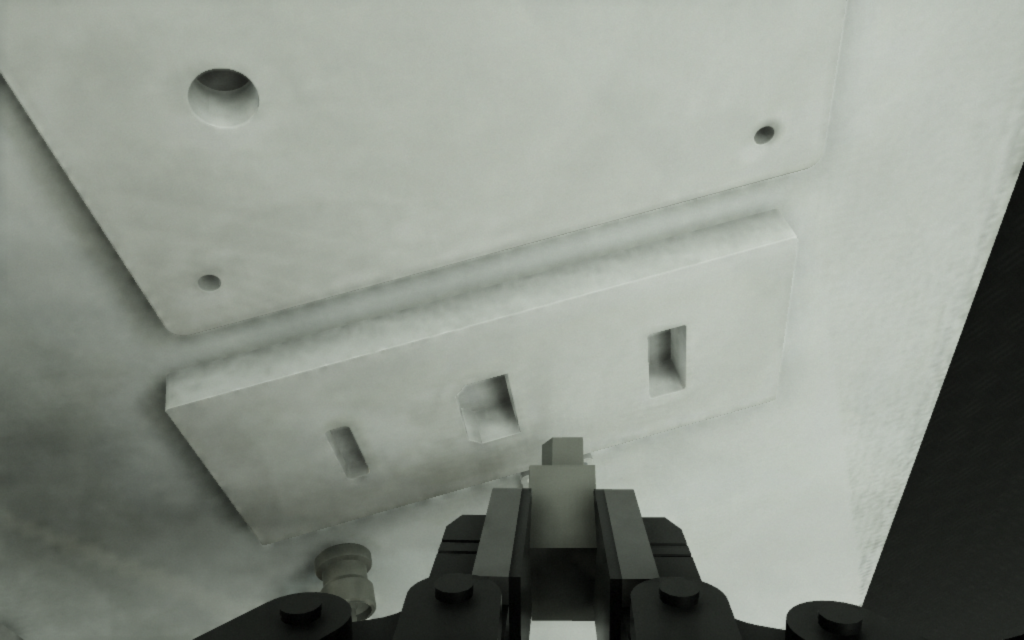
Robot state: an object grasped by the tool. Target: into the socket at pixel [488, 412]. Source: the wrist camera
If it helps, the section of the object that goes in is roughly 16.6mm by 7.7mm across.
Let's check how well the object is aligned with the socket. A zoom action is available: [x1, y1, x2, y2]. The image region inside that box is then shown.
[380, 270, 750, 640]
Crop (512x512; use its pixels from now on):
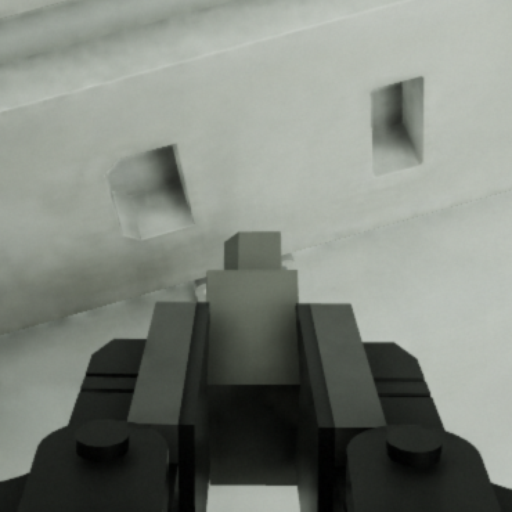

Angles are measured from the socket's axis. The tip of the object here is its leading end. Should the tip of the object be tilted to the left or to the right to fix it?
The tip should be tilted to the left.

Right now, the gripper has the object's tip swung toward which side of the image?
Right

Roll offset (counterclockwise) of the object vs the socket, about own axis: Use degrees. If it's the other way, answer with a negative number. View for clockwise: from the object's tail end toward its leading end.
-6

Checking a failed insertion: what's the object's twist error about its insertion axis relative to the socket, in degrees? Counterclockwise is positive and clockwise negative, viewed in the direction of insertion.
-6°

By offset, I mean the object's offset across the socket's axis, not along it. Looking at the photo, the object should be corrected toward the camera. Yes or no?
Yes

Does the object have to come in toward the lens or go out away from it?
in

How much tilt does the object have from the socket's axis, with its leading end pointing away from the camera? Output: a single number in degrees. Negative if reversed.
+11

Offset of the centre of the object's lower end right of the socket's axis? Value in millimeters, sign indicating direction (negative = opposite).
+11

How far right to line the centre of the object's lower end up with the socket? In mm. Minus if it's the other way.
-11
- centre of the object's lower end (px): (253, 272)
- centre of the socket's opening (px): (149, 196)
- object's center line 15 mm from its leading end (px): (253, 360)
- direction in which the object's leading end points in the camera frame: [0.04, -0.63, 0.77]
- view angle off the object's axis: 48 degrees
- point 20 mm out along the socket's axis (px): (182, 314)
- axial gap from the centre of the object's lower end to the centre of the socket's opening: 13 mm
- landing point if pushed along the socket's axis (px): (229, 199)
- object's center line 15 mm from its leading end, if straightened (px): (284, 365)
